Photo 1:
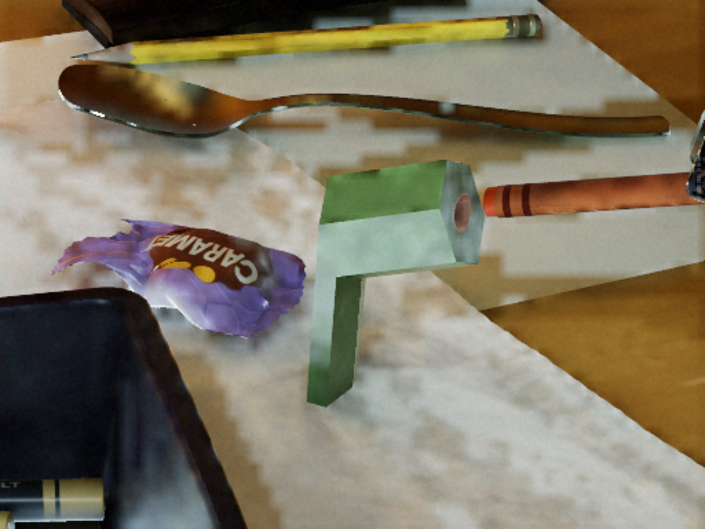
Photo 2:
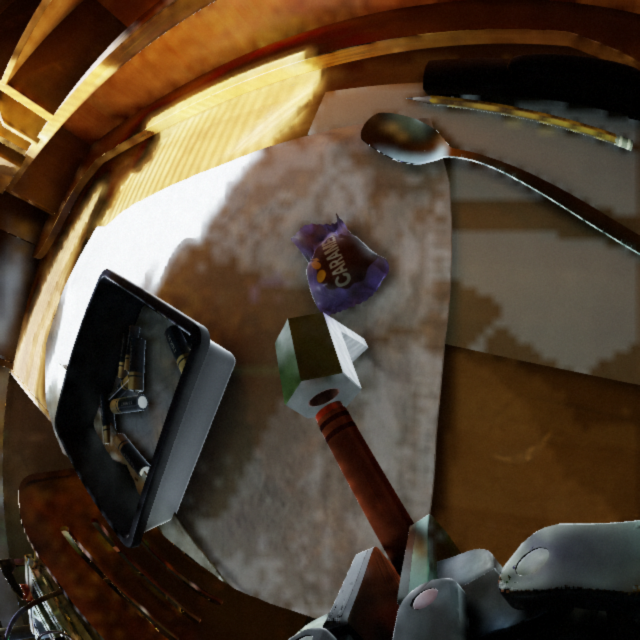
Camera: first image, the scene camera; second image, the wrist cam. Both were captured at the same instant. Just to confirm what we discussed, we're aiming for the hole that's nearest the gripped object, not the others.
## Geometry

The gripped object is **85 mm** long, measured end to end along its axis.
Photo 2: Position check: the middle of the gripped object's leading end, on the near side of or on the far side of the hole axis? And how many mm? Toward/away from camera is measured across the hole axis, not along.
1.7 mm to the near side
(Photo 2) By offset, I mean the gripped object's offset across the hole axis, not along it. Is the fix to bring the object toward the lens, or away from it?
Away from the lens, 1.7 mm.
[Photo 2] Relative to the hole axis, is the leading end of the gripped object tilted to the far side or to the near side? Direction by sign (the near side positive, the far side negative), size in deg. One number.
+3
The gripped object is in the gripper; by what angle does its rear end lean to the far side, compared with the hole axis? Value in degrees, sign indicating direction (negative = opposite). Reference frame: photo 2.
+3
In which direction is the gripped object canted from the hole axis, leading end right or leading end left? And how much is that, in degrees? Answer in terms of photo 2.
12° left
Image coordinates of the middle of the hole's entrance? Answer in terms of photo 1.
[462, 212]
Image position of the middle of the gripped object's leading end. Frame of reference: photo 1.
[486, 202]
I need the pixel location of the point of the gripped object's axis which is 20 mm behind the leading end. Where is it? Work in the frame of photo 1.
[564, 197]
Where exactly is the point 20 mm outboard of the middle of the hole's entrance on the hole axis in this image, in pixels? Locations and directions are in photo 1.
[535, 202]
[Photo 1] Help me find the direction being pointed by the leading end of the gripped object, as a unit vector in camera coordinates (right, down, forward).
[-0.97, 0.06, 0.24]
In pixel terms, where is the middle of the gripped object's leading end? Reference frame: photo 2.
[327, 409]
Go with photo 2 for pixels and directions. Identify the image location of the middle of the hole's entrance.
[323, 397]
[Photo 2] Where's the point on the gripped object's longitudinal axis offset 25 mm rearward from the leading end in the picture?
[358, 466]
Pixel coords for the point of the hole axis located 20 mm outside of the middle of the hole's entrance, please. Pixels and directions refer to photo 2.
[335, 442]
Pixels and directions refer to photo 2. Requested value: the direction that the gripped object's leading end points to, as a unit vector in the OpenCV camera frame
[-0.40, -0.63, 0.67]
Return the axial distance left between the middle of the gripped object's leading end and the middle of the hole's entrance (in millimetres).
6.6
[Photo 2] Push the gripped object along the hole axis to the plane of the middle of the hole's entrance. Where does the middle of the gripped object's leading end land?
[323, 395]
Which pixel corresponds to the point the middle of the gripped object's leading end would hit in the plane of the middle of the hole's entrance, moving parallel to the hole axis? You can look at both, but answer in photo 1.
[462, 205]
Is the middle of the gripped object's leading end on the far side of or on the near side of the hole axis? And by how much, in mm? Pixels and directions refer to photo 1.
0.3 mm to the far side
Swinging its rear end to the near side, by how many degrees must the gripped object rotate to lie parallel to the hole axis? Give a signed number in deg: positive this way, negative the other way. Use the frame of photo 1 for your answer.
+12
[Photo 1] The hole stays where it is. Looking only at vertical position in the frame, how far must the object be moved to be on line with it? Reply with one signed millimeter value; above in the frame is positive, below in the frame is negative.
-1.7 mm
